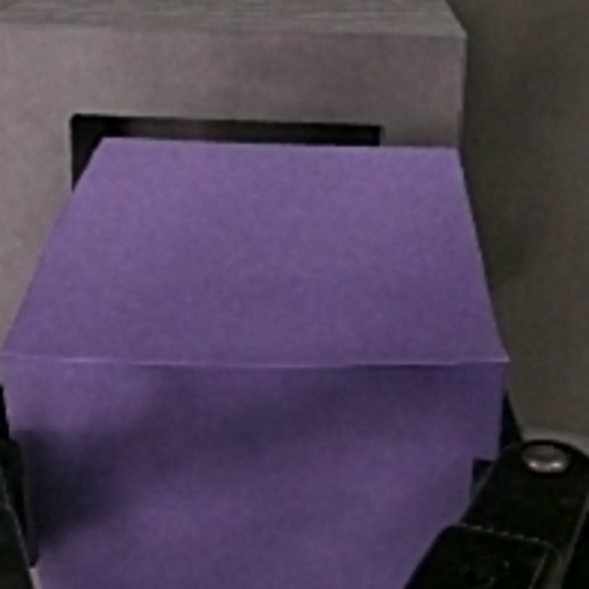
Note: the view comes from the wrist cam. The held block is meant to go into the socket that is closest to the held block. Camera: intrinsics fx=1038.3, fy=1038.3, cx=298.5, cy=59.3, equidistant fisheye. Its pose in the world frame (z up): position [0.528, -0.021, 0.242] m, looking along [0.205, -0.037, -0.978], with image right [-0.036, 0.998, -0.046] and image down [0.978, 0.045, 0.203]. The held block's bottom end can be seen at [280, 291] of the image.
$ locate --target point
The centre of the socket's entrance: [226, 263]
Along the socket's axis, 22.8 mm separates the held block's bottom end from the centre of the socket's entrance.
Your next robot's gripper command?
Tilt the held block's back end 7 deg toward the camera, pivoting on its leading end. Shift the held block 1.11 cm left and 0.70 cm away from the camera. Then push it straight in.
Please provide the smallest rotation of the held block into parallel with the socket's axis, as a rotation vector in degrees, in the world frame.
[0, -7, 0]
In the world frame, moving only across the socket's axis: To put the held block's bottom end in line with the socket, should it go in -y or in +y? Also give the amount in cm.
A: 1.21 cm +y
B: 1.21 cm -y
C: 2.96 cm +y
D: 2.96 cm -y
B
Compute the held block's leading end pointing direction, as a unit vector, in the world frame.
[-0.12, 0.00, -0.99]
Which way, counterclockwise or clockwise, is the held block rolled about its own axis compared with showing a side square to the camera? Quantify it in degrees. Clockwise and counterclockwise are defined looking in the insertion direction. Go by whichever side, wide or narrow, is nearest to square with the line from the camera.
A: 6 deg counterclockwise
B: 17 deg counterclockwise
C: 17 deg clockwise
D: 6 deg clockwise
A
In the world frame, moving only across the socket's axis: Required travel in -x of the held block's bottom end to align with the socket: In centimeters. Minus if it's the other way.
-0.49
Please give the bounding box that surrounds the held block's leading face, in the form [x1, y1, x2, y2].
[101, 135, 463, 423]
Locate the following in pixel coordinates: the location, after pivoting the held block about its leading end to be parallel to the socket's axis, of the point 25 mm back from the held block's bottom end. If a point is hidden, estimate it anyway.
[270, 357]
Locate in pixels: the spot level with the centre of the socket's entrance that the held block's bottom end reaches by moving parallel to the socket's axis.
[287, 244]
